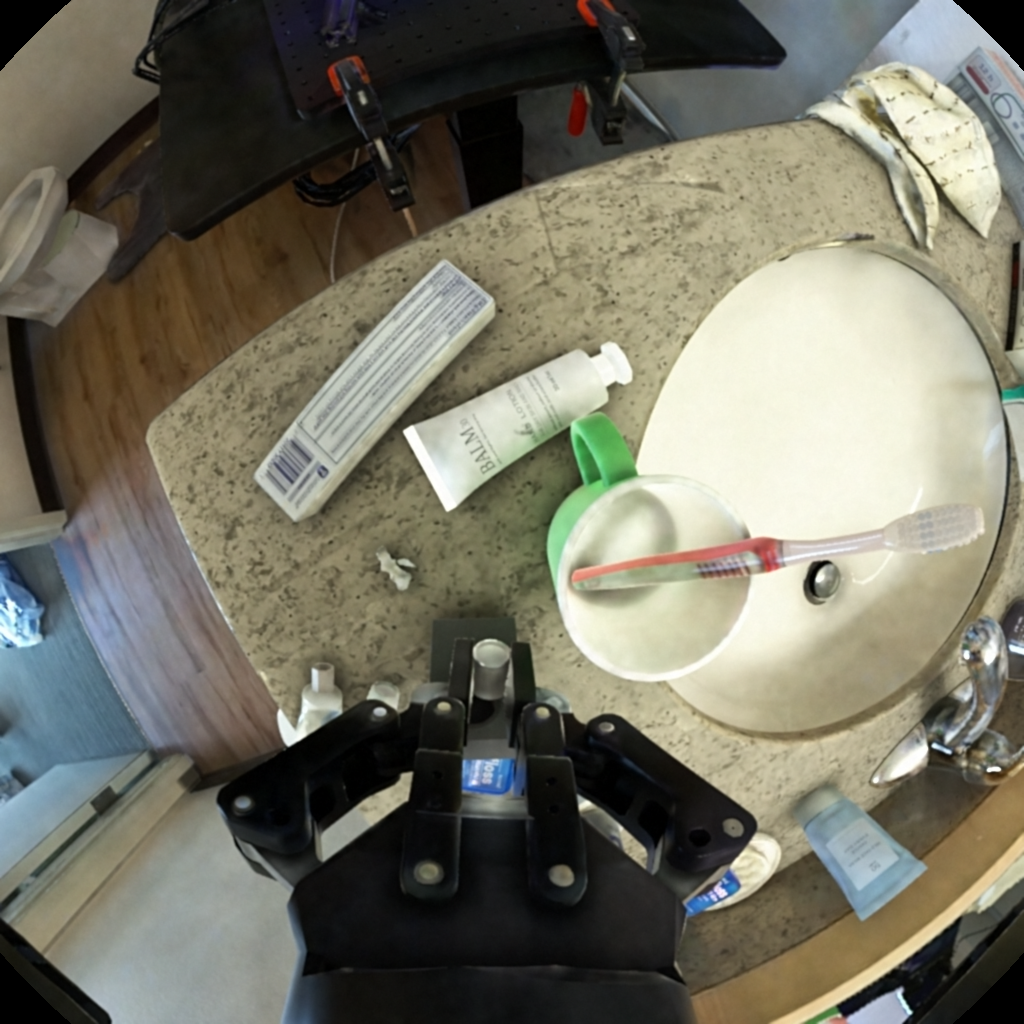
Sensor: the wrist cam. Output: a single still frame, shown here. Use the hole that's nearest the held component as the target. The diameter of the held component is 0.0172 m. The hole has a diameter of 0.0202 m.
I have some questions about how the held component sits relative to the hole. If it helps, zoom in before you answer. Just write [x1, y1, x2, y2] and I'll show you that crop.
[420, 590, 580, 750]
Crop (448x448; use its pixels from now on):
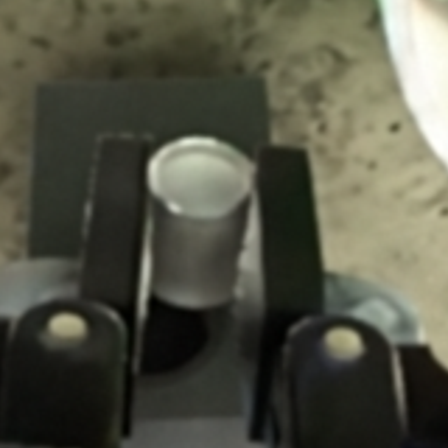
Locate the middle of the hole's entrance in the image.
(145, 317)
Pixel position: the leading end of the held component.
(194, 261)
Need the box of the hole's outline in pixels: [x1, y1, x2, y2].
[78, 261, 212, 375]
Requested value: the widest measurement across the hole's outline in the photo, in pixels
134 px
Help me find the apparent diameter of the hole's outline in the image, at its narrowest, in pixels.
114 px
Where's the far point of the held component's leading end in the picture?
(191, 215)
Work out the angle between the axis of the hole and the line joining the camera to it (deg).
28°
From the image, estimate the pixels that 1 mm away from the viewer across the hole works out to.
5.7
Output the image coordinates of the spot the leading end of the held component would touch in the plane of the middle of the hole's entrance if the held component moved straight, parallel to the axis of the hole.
(195, 323)
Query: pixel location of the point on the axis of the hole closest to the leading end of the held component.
(140, 255)
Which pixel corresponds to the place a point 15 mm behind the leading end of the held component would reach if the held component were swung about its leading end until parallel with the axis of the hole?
(194, 203)
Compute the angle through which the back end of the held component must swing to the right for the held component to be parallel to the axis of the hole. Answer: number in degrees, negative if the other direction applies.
-4
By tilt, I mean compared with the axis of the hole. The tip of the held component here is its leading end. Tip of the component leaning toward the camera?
Yes
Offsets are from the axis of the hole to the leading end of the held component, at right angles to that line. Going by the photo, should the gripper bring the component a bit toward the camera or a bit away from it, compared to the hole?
A bit away from the camera, 1 mm.
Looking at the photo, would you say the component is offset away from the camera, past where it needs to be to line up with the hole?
No
